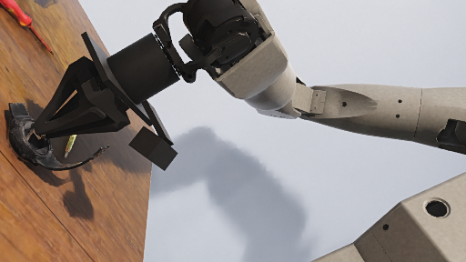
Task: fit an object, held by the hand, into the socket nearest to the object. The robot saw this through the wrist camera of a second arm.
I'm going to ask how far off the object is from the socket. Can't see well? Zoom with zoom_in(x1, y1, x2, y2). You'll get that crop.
zoom_in(0, 90, 100, 190)
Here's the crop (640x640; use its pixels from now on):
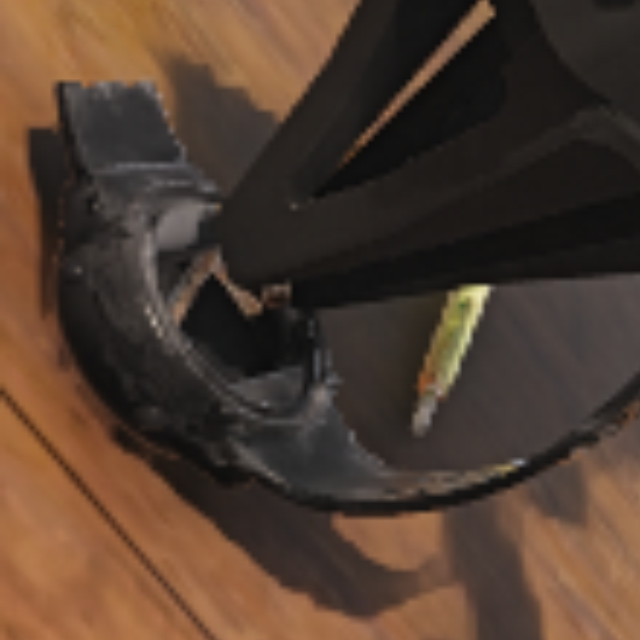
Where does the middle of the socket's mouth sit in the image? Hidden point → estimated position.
(237, 305)
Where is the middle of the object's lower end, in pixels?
(244, 257)
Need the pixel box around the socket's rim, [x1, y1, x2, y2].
[155, 206, 313, 405]
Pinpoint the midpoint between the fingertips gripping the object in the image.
(253, 268)
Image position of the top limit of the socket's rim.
(177, 208)
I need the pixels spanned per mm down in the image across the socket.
6.3
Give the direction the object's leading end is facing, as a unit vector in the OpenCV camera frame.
[-0.95, 0.31, 0.06]
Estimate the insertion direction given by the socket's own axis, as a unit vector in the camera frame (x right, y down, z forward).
[-0.91, 0.42, 0.01]
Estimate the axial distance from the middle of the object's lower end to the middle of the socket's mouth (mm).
3.7
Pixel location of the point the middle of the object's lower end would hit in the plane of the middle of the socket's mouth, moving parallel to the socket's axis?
(223, 266)
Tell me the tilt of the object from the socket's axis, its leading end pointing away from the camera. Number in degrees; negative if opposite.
+4
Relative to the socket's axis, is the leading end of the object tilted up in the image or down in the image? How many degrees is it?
6° up
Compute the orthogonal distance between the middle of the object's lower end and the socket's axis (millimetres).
7.1
